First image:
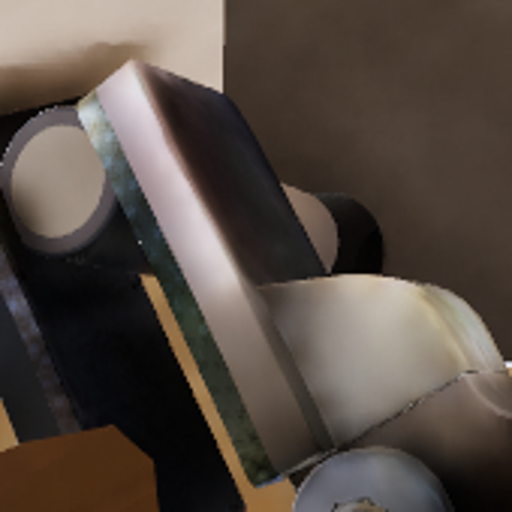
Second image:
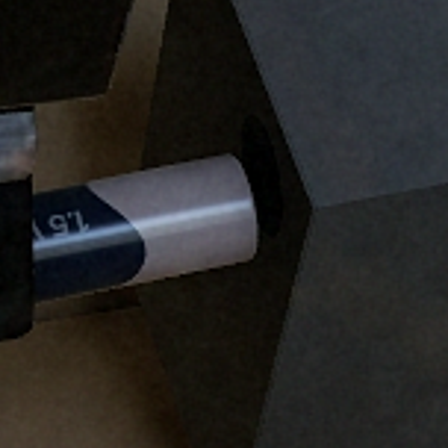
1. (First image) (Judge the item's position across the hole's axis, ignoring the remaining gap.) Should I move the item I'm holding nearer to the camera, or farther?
I should move it nearer.
